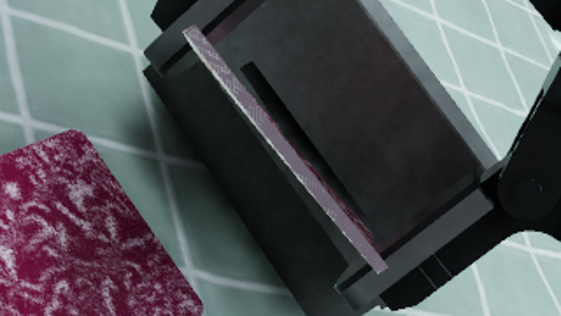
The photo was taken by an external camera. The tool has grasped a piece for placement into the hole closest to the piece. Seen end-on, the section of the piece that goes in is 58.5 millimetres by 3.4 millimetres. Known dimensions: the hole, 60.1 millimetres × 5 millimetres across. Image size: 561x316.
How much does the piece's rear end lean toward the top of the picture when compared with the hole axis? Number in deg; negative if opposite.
0

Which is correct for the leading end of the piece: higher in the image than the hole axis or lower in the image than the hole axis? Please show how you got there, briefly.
Leading end at [293, 151], hole at [310, 155]
Gap along the axis ≈ 12.2 mm
Pushed straight in, it lands at [306, 147]
Its miss has a component of 9.1 px toward the top of the picture
Scale that way ≈ 3.81 px/mm
Offset = 9.1 / 3.81 = 2.4 mm
=> Higher

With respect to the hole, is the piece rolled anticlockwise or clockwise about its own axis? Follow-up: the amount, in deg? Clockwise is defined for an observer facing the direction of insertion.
Anticlockwise, 4°

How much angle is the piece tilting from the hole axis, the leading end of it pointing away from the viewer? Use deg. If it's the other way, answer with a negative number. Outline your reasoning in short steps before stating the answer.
Leading end at [293, 151]
50 mm back along its center line: [289, 149]
If it were straight, that would be at [230, 171]
The difference has a component of 60.0 px toward the viewer
At about 4.44 px/mm, that's 60.0 / 4.44 = 13.5 mm
Its rear end leans asin(13.5 / 50) = 16° that way, so its leading end points away from the viewer
=> 16
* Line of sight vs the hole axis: 16°
